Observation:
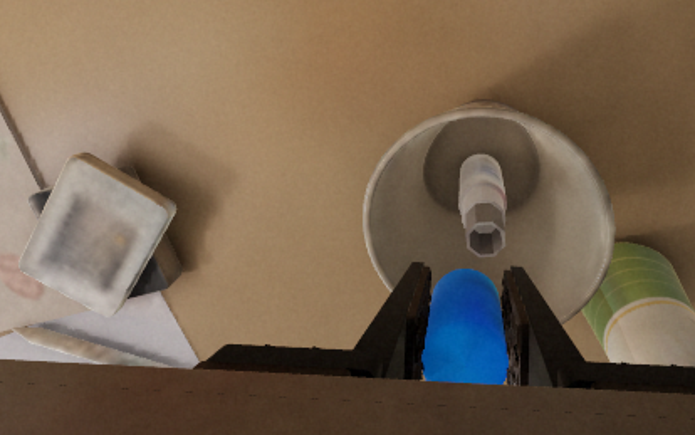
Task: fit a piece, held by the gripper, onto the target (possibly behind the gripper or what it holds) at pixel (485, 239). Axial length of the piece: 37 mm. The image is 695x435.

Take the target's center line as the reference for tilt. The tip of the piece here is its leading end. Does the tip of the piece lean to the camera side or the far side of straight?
It leans to the far side, by 11°.
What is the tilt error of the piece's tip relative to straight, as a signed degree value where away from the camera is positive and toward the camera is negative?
+11°
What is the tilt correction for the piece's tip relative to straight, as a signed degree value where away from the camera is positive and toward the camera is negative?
-11°
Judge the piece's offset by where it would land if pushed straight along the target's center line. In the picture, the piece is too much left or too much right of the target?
Too much left
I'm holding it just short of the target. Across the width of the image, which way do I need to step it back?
To the right.
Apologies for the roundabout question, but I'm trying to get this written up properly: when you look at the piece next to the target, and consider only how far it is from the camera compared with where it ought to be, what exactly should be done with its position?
Move it farther from the camera
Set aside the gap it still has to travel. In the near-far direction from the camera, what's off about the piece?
It's too near the camera.
